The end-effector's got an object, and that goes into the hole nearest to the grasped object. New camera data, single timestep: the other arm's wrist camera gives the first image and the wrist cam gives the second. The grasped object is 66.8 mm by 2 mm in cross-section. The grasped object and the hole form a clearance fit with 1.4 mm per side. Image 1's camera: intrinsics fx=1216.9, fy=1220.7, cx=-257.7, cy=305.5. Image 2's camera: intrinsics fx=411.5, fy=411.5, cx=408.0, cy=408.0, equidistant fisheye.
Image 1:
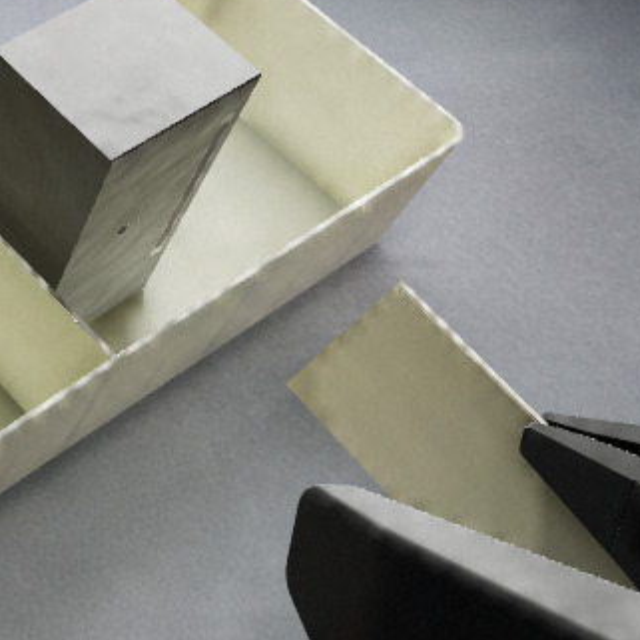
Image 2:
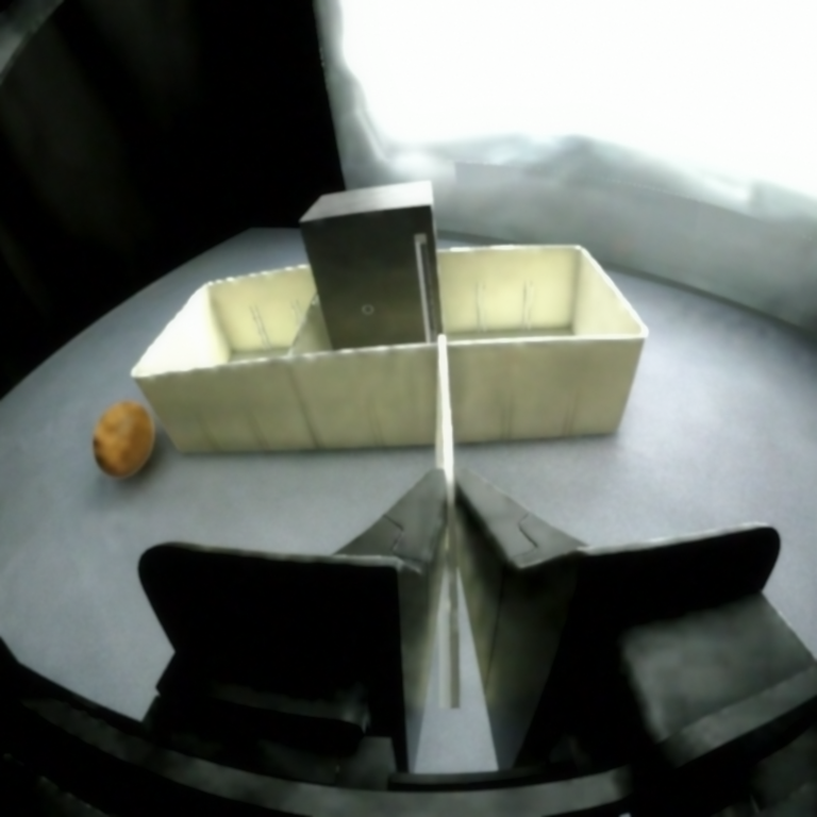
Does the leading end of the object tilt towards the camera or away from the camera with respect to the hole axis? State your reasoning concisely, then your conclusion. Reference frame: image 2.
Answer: If it were straight, the object would be seen about 42° from end-on
It's seen about 47° from end-on
Its tail end leans 47 - 42 = 5° away from the camera, so its leading end points towards the camera
Final answer: towards

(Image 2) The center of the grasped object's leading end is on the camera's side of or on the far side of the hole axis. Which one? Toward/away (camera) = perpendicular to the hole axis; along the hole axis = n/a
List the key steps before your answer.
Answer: Image 2: leading end at x=439, y=401, hole at x=427, y=303
Image 1: leading end at x=339, y=335, hole at x=189, y=189
Let g be the gap along the axis, d the offset away from image 2's camera, and s the offset to the right in image 2
s ≈ 4.5 mm
In image 2 it looks 38.8 mm out along the axis: 0.48 g + 0.88 d - 0.02 s = 38.8
In image 1 it looks 68.0 mm out along the axis: 0.96 g + 0.2 d + 0.19 s = 68.0
Solving: g = 68.5 mm, d = 6.8 mm
Final answer: far side

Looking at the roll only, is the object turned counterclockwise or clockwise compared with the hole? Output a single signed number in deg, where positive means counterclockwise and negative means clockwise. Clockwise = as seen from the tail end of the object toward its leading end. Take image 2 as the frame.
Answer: -5

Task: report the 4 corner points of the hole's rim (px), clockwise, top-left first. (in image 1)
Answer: x=219, y=126, x=230, y=119, x=162, y=244, x=153, y=250

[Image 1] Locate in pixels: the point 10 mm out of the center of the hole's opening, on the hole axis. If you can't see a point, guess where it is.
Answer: x=210, y=208

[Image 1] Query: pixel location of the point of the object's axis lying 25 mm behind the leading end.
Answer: x=396, y=393

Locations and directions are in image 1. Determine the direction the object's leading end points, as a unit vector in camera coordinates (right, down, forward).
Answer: [-0.56, -0.75, 0.35]

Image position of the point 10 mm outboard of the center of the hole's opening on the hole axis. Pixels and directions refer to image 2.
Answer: x=427, y=313

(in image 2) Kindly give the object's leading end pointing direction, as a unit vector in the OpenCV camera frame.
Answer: [0.02, -0.75, 0.67]

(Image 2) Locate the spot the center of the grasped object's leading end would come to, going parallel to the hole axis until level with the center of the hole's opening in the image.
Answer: x=436, y=314

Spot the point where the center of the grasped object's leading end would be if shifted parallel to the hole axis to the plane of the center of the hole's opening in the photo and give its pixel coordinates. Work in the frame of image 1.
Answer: x=190, y=196

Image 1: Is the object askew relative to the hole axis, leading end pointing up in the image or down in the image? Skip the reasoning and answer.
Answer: up
